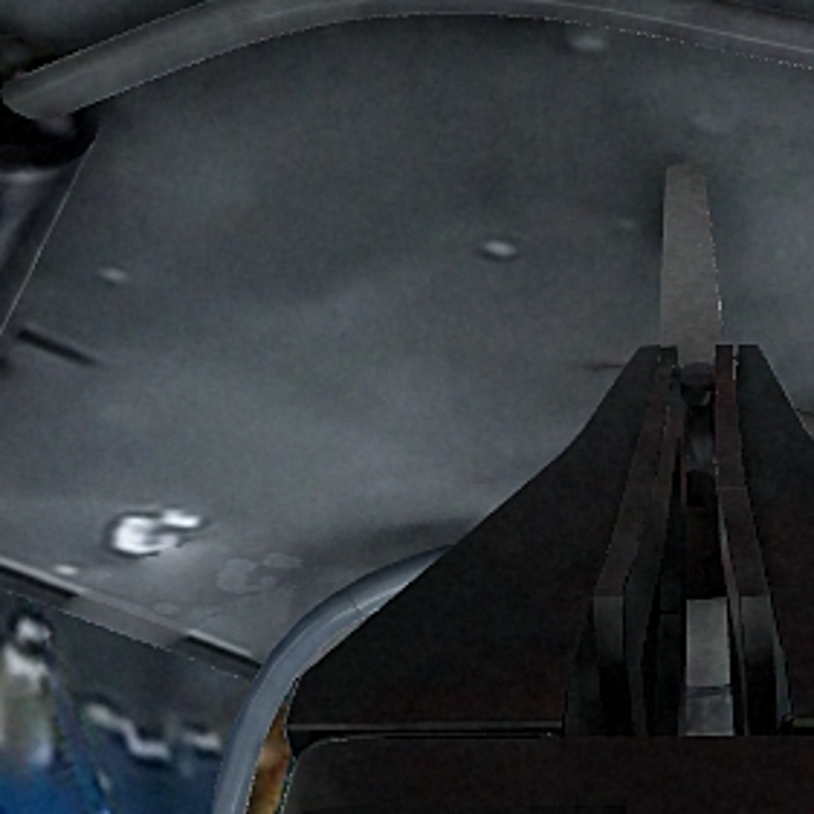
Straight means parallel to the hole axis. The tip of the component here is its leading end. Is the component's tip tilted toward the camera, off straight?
Yes.
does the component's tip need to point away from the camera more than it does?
yes
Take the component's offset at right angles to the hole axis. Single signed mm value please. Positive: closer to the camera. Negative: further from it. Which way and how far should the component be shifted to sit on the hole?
3.0
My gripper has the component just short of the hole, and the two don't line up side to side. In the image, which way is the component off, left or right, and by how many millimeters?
Right, 1.8 mm
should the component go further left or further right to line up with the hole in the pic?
further left
